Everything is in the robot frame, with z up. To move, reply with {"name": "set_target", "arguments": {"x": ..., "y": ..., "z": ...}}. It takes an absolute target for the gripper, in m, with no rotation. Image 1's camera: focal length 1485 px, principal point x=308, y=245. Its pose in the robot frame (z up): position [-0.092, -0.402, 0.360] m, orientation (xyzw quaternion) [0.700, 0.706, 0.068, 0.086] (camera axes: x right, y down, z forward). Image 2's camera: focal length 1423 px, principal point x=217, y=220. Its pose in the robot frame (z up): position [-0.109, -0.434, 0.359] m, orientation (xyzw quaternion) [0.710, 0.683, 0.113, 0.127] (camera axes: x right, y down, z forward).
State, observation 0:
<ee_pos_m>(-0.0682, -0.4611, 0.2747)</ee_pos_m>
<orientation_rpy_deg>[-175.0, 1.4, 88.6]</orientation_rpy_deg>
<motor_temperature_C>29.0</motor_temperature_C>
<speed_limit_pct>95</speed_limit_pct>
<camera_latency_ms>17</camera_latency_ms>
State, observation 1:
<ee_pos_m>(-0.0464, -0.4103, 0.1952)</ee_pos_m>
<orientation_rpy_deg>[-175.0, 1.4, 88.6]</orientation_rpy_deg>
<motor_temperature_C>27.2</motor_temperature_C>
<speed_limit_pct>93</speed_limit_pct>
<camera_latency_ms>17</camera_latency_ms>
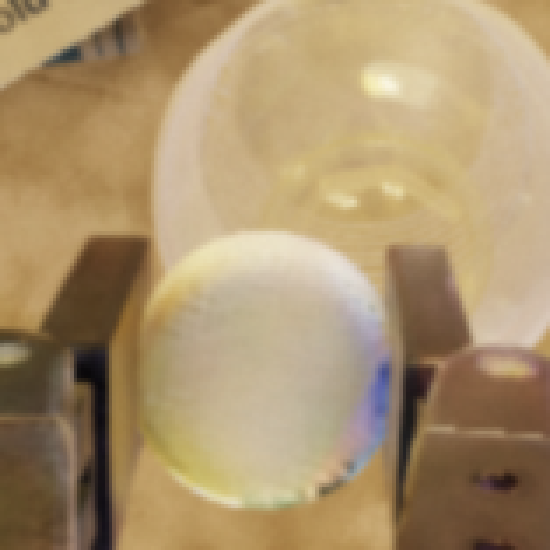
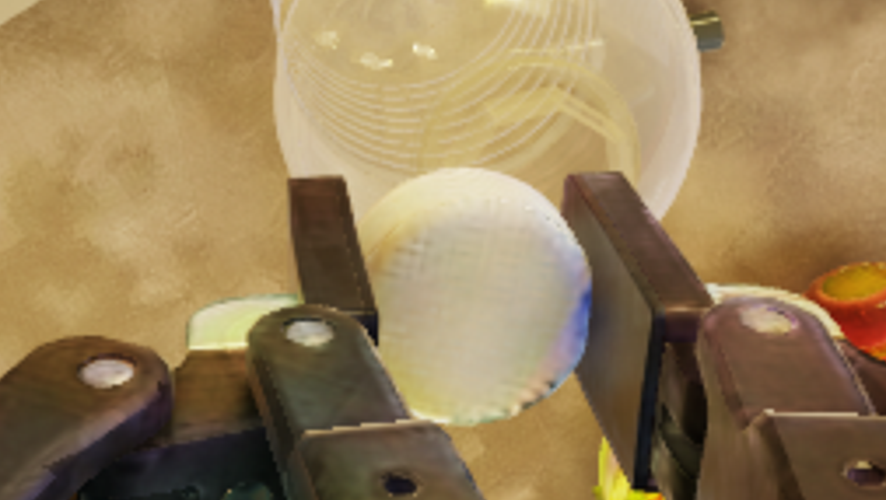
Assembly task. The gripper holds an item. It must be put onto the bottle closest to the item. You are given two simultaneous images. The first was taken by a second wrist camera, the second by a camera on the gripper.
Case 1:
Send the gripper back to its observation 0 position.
{"name": "set_target", "arguments": {"x": -0.0682, "y": -0.4611, "z": 0.2747}}
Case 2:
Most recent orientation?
[-175.0, 1.4, 88.6]
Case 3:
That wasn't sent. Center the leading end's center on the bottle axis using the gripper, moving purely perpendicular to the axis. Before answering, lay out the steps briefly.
Now at (-0.0464, -0.4103, 0.1952)
Move by (-0.0075, 0.0123, 0.0000)
x: -0.0464 - 0.0075 = -0.0539
y: -0.4103 + 0.0123 = -0.3980
z: 0.1952 + 0.0000 = 0.1952
Answer: {"name": "set_target", "arguments": {"x": -0.0539, "y": -0.3980, "z": 0.1952}}
